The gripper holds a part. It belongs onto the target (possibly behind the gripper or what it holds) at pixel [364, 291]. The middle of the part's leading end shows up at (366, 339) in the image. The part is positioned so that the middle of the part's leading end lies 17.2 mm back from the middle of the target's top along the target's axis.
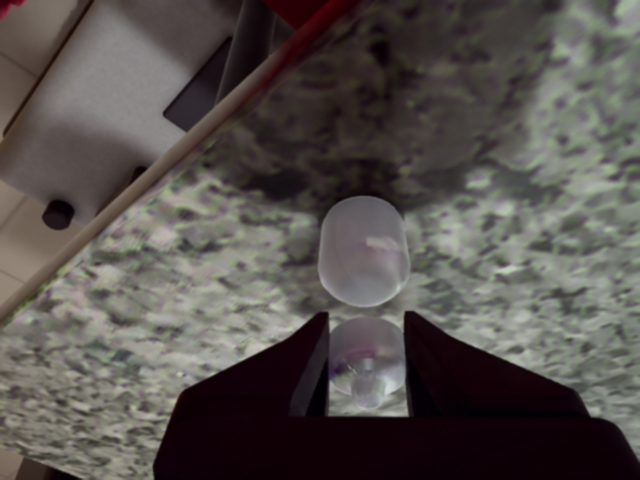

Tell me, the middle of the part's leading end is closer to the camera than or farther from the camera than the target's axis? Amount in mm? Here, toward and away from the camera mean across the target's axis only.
2 mm farther
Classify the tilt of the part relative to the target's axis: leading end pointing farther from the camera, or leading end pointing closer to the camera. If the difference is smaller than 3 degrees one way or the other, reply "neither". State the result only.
neither
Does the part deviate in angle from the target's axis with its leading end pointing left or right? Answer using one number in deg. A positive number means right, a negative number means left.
0
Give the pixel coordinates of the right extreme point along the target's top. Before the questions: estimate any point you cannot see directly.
(392, 290)
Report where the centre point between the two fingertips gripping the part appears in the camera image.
(366, 330)
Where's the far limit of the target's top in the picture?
(365, 308)
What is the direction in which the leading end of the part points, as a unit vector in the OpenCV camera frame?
[0.03, -0.69, 0.72]
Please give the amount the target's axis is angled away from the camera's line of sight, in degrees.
49
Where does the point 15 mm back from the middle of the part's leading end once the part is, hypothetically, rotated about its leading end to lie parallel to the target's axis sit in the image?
(367, 384)
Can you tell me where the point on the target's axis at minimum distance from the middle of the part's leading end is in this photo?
(366, 336)
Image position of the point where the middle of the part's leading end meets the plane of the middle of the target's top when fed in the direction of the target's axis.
(364, 294)
